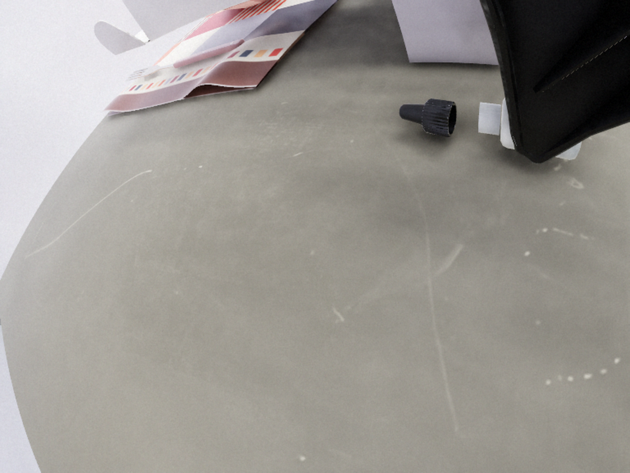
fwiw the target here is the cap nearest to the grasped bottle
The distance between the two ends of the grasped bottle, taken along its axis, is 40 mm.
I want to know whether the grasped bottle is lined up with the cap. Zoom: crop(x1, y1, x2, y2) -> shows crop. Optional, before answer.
crop(430, 50, 530, 150)
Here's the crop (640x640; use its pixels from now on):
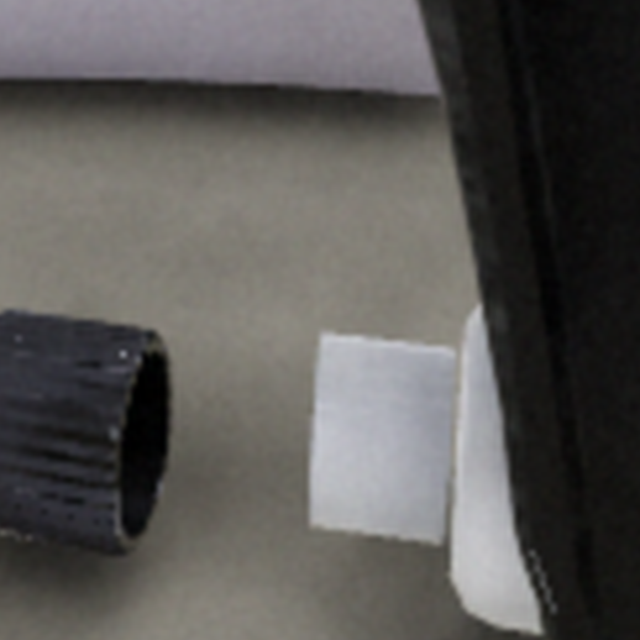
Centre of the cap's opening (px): (144, 444)
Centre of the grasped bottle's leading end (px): (318, 429)
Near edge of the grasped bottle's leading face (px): (313, 426)
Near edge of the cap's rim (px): (120, 441)
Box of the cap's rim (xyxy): [118, 349, 169, 538]
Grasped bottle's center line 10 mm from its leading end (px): (477, 451)
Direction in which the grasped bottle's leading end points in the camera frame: [-0.85, -0.19, 0.49]
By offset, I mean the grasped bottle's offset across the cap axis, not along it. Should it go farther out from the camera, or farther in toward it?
Farther out from the camera, 7 mm.
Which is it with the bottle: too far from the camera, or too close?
Too close to the camera, 7 mm.
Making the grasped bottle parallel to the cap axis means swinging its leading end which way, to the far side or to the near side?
Far side
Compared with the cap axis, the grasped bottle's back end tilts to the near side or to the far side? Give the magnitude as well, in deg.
Far side, 6 degrees
